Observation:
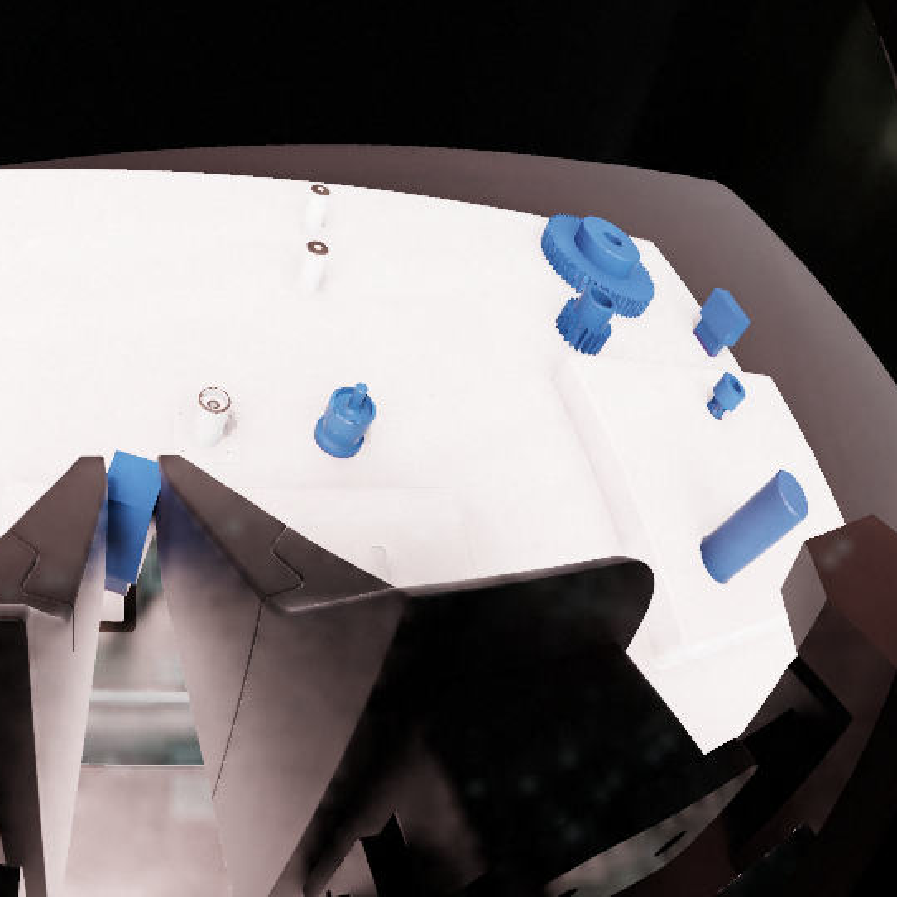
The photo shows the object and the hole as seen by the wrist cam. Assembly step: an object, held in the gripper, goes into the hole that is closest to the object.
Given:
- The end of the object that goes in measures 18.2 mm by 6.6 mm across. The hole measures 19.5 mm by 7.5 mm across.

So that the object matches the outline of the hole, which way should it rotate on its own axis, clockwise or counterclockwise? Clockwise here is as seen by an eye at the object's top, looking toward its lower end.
Counterclockwise

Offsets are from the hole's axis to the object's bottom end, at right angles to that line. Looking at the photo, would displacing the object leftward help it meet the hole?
Yes

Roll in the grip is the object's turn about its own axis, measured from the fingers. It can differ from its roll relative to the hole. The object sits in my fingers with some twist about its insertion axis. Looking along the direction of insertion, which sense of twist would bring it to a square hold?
Counterclockwise

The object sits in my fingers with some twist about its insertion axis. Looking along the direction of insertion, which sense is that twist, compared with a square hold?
Clockwise

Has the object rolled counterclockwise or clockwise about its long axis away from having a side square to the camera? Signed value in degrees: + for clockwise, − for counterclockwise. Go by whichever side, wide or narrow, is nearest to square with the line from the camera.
11.1

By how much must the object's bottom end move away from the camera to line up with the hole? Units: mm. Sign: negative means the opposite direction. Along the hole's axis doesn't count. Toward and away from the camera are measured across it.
0

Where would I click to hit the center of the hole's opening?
(107, 579)

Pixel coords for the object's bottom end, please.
(124, 551)

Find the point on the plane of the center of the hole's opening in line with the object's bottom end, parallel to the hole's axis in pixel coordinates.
(120, 581)
